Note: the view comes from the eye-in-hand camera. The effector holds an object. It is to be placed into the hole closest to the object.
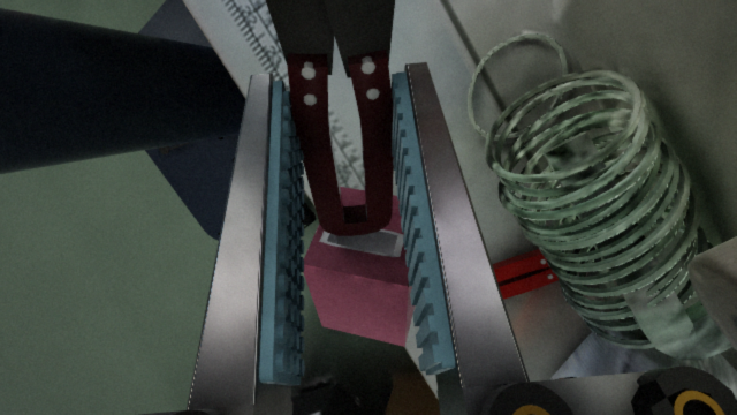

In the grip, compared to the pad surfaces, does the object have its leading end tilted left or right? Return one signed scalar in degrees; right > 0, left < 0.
0

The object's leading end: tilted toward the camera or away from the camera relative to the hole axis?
away

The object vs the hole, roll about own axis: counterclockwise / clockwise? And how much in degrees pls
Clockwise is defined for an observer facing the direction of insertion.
counterclockwise, 20 deg

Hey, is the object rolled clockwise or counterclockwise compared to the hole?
counterclockwise
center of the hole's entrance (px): [362, 238]
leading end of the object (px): [356, 226]
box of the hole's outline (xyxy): [326, 222, 398, 255]
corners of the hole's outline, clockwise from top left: [334, 222], [398, 234], [392, 255], [326, 242]
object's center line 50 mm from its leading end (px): [344, 119]
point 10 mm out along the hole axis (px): [360, 221]
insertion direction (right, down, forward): [0.05, 0.65, 0.76]
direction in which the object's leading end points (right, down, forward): [0.03, 0.57, 0.82]
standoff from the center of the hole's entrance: 7 mm
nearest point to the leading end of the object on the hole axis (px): [361, 226]
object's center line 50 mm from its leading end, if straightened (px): [342, 105]
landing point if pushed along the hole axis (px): [358, 238]
